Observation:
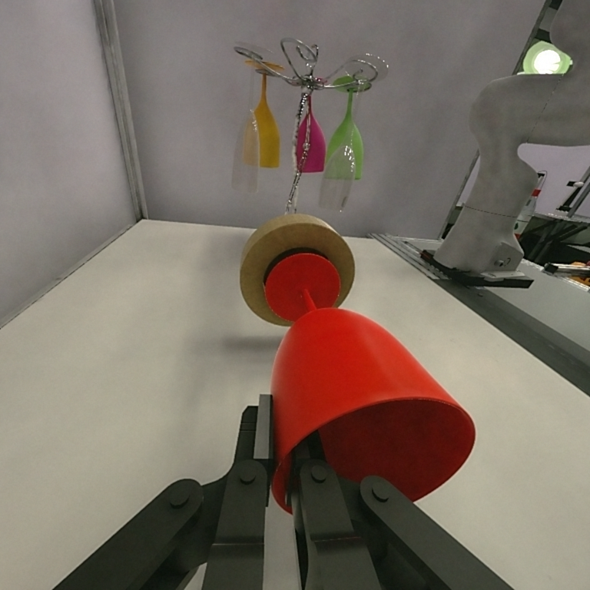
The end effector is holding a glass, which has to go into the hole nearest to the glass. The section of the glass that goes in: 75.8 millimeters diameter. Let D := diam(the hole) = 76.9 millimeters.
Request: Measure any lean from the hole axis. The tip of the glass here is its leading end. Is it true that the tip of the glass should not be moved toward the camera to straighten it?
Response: No
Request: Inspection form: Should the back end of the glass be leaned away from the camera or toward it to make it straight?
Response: The back end should be leaned 5° away from the camera.
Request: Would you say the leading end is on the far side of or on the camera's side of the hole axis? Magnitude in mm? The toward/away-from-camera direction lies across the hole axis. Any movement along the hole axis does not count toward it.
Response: 0.3 mm to the far side
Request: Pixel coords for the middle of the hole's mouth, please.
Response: [299, 281]
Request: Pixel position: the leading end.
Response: [303, 289]
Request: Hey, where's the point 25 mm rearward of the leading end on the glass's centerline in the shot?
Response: [307, 301]
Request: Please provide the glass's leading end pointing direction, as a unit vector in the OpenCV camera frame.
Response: [-0.15, -0.45, 0.88]
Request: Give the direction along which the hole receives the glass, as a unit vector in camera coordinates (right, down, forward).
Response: [-0.18, -0.53, 0.83]
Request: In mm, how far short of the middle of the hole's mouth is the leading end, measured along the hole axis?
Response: 16.5 mm
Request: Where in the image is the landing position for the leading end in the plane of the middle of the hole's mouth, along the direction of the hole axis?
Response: [299, 281]
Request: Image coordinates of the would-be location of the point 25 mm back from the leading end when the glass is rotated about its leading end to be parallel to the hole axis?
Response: [308, 303]
